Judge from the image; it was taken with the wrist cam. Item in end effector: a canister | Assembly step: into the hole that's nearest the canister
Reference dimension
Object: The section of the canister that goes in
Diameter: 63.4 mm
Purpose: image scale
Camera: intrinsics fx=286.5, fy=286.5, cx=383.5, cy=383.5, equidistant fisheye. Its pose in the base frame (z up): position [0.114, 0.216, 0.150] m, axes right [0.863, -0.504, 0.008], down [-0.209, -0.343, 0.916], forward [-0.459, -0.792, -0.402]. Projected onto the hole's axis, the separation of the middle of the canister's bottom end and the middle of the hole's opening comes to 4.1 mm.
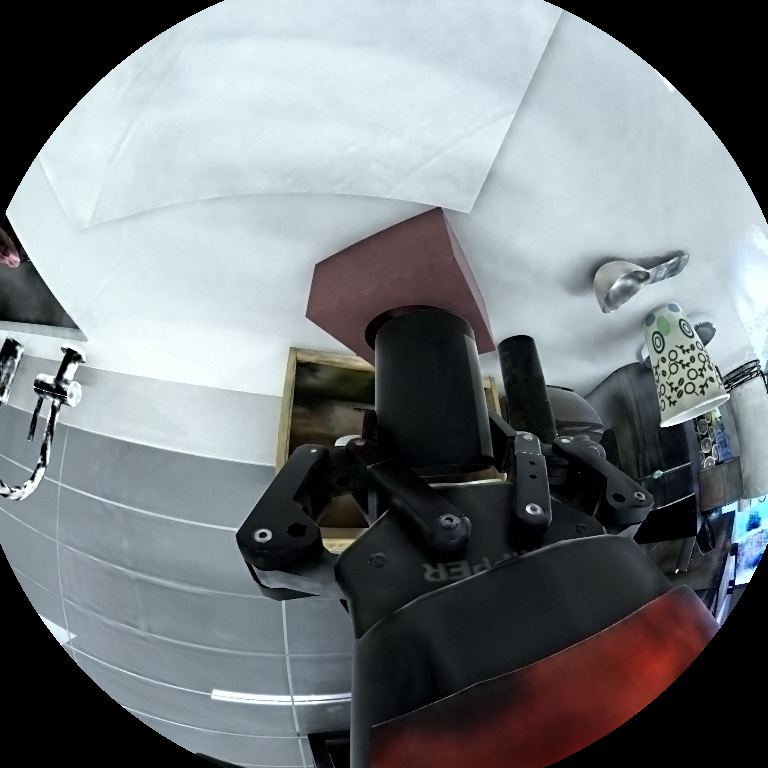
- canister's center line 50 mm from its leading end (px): (431, 413)
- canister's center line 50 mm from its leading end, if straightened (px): (430, 413)
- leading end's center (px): (424, 337)
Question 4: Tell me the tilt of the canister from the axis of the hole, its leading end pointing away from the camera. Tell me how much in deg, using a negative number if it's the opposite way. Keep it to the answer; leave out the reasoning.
-1
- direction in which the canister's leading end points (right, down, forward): [-0.02, -0.92, 0.39]
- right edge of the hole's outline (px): (463, 333)
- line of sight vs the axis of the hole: 57°
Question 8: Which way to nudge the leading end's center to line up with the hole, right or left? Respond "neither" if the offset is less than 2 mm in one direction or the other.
left
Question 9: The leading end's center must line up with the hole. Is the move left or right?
left
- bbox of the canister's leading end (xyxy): [376, 307, 472, 360]
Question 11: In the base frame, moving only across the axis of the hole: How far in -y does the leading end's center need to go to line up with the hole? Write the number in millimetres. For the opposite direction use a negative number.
1.1
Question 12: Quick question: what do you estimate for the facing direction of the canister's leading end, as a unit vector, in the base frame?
[0.00, 0.01, -1.00]
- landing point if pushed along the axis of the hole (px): (424, 332)
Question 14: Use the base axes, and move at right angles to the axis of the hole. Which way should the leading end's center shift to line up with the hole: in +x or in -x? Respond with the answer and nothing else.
-x
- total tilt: 1°
